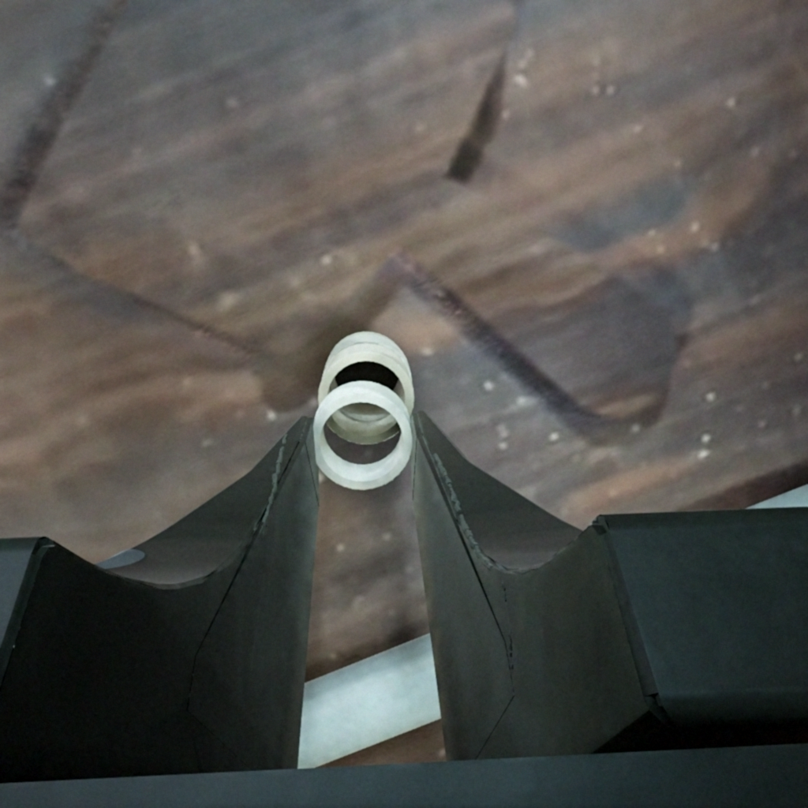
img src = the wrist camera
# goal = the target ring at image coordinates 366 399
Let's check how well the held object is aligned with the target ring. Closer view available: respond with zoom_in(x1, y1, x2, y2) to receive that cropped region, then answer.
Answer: zoom_in(280, 320, 500, 540)
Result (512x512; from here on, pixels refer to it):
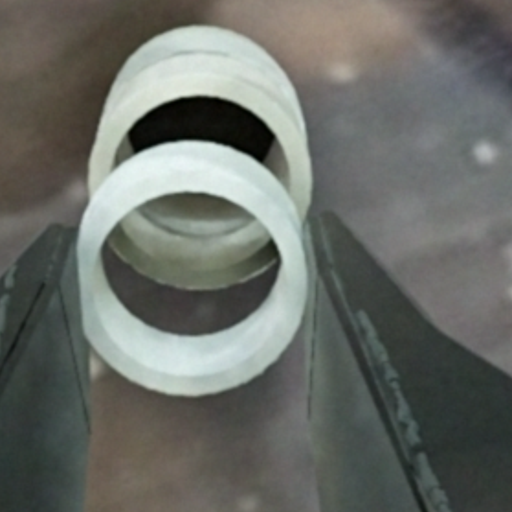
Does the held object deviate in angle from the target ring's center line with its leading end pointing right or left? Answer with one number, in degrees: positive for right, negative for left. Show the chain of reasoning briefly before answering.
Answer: Leading end at [191, 250]
10 mm back along its center line: [189, 284]
If it were straight, that would be at [190, 283]
The difference has a component of 0.5 px left
At about 11.33 px/mm, that's 0.5 / 11.33 = 0.0 mm
Its rear end leans asin(0.0 / 10) = 0° that way
=> 0
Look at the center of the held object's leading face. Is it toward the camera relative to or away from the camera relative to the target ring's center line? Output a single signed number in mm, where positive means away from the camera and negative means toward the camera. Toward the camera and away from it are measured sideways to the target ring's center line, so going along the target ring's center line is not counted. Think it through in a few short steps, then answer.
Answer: Leading end at [191, 250], target ring at [200, 183]
Gap along the axis ≈ 2.3 mm
Pushed straight on, it lands at [192, 244]
Its miss has a component of 60.8 px away from the camera
Scale that way ≈ 10.16 px/mm
Offset = 60.8 / 10.16 = 6.0 mm
=> 6.0
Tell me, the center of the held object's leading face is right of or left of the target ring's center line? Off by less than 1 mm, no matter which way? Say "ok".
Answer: ok
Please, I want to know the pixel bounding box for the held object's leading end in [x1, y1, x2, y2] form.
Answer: [79, 142, 303, 355]
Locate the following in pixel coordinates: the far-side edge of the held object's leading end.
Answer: [187, 356]
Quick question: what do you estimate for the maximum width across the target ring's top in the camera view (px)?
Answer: 224
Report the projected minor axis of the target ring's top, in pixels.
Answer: 214
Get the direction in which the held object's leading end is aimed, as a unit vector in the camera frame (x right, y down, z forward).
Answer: [-0.04, -0.26, 0.96]
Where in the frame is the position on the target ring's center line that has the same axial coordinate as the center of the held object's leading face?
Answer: [200, 189]
